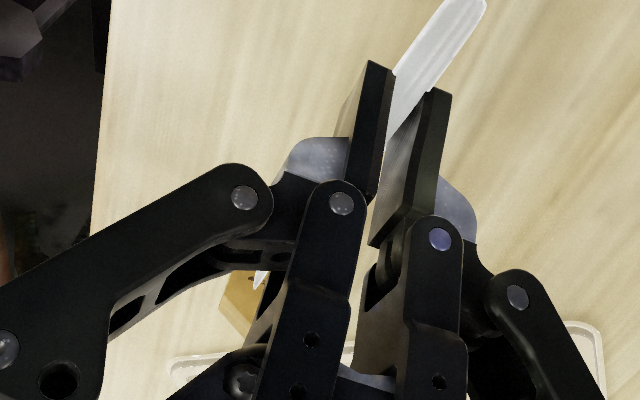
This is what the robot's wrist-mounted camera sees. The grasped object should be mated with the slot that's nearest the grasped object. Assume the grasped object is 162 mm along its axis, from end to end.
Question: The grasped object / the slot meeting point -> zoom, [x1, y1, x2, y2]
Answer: [240, 250, 340, 350]
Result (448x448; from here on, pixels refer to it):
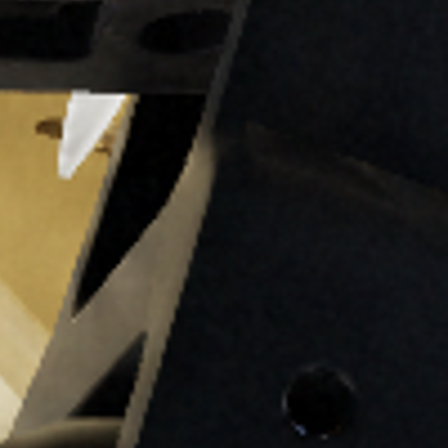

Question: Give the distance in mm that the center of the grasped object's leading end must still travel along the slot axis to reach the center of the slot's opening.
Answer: Hard to tell when looking along the axis: about 0 to 27 mm. A side view would help.

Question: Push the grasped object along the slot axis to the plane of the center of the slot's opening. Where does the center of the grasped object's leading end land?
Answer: (148, 208)

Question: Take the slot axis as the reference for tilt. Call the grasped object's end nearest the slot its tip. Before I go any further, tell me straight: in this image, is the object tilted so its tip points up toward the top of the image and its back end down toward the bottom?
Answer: No

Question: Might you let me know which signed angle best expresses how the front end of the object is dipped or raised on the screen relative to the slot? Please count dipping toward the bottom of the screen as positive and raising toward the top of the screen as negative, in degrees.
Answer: +12°

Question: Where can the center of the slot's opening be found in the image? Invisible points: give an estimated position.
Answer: (161, 153)

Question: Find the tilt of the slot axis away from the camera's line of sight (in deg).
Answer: 13°

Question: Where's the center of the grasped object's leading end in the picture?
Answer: (153, 202)

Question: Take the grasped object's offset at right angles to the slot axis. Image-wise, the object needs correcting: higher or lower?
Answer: Higher

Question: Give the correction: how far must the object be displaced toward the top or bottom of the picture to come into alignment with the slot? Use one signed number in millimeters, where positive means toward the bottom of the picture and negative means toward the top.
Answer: -5.1 mm

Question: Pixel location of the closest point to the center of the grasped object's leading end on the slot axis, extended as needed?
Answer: (166, 146)
